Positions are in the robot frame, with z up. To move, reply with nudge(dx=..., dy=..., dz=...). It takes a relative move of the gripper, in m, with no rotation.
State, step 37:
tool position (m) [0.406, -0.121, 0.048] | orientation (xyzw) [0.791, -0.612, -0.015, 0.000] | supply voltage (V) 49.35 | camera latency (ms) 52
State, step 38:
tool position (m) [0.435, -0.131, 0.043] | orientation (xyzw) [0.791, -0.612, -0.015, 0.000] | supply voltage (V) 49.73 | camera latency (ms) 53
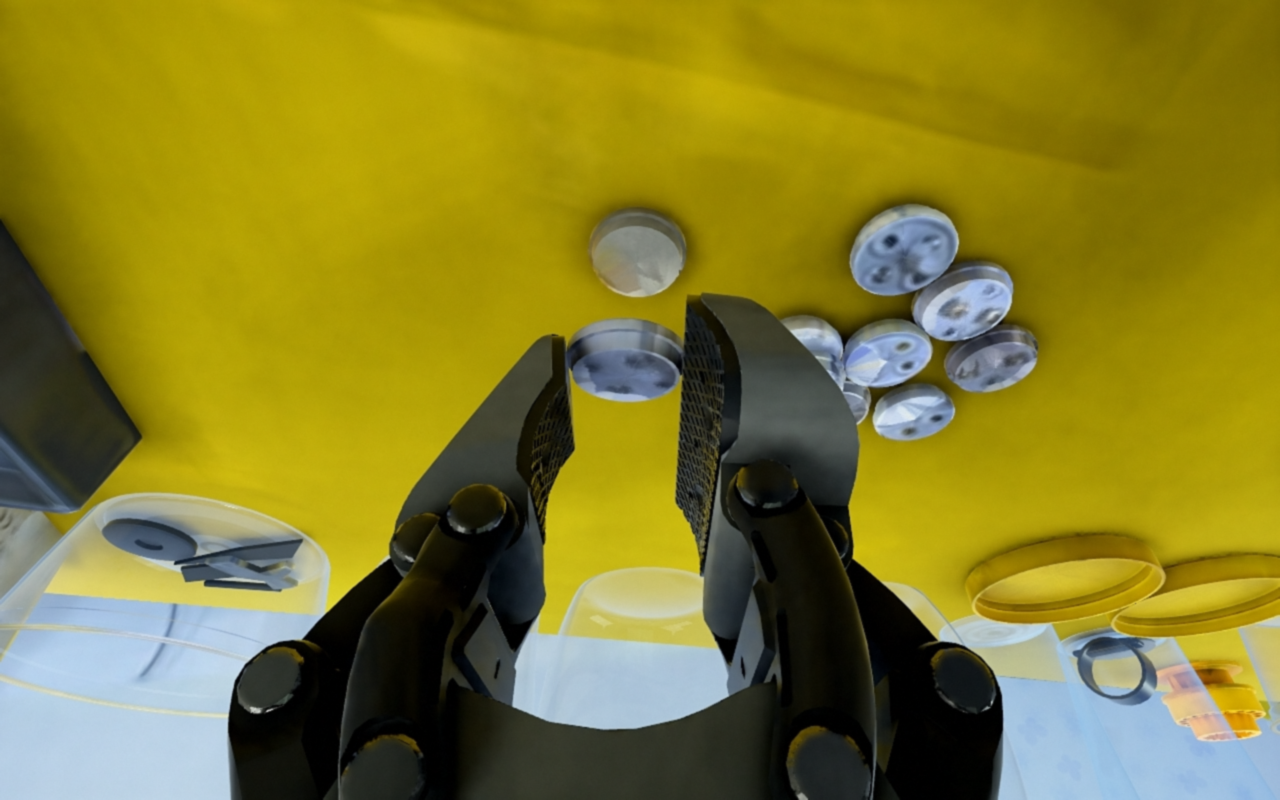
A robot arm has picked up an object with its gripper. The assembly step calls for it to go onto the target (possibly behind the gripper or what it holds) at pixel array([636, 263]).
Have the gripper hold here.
nudge(dx=0.000, dy=0.000, dz=0.000)
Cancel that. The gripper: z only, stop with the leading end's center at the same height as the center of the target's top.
nudge(dx=0.000, dy=0.000, dz=-0.036)
